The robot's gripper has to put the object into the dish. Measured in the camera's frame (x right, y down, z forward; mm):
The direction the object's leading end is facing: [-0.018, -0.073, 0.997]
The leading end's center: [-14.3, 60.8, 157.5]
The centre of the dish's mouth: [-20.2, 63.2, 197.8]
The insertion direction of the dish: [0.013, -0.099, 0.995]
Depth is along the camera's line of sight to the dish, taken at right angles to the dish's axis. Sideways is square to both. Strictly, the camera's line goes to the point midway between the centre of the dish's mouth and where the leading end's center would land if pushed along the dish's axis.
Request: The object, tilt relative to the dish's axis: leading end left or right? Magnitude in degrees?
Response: 1 deg left

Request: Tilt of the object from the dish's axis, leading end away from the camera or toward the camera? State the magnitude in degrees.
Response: 2 deg away

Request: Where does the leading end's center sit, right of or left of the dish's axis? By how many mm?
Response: 4.8 mm right

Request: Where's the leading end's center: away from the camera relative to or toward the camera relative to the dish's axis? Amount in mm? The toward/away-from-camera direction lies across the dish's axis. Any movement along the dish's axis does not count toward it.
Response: 7.7 mm toward
